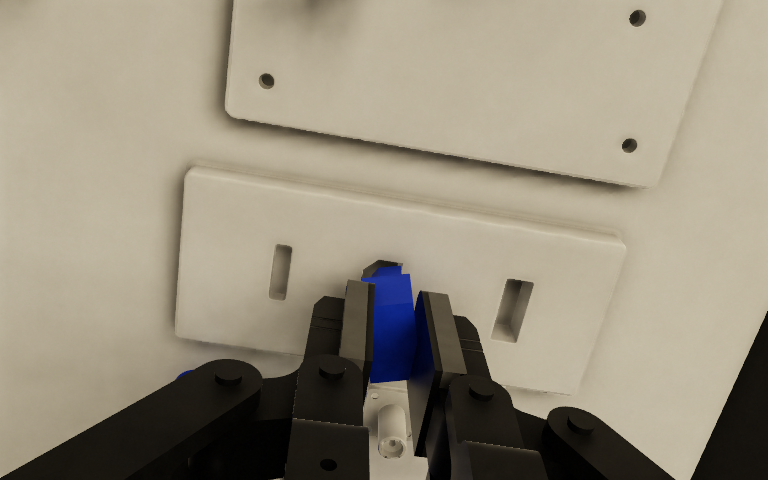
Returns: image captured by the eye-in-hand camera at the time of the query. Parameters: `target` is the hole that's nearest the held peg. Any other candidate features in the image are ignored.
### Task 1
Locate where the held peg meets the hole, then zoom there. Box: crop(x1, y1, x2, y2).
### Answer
crop(320, 230, 460, 370)
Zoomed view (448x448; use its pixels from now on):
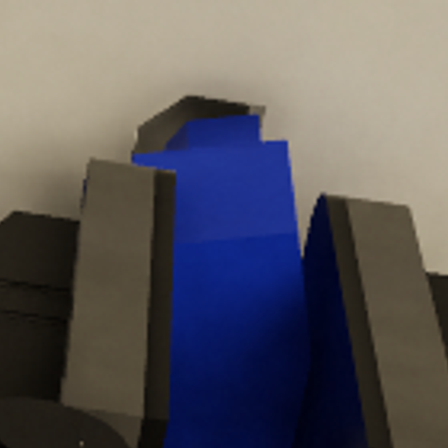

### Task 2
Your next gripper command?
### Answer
Shift the held peg 3 mm to the left. Then push it straight in.

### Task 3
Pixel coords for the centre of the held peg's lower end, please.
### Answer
(220, 206)

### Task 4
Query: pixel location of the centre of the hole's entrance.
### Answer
(185, 196)

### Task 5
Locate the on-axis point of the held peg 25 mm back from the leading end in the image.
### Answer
(228, 362)

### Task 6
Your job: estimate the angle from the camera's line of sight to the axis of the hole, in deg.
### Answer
28°

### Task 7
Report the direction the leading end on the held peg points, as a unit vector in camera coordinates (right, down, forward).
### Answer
[-0.02, -0.39, 0.92]

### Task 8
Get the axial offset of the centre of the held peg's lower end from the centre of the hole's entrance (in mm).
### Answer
1 mm

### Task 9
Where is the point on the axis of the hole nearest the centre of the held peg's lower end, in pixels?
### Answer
(185, 202)

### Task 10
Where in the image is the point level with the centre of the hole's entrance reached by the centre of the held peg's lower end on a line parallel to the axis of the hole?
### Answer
(220, 201)

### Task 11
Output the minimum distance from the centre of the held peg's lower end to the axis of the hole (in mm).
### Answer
3 mm
